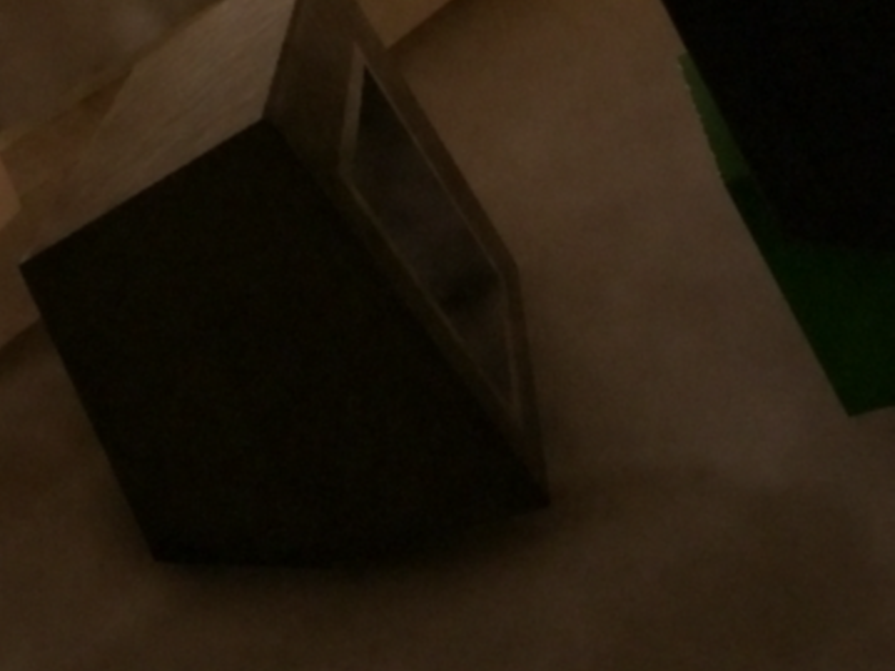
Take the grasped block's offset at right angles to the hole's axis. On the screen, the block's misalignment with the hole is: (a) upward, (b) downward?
(b) downward
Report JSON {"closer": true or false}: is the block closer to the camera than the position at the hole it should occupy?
{"closer": false}
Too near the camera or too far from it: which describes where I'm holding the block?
Too far from it.
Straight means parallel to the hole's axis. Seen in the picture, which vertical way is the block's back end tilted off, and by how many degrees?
Up, 2°
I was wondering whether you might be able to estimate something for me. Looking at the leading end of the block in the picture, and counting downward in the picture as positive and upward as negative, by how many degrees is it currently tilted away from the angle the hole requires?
+2°
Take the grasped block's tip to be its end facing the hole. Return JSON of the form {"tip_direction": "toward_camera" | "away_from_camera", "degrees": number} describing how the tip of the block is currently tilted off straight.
{"tip_direction": "away_from_camera", "degrees": 5}
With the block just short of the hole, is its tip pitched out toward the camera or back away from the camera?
Back away from the camera
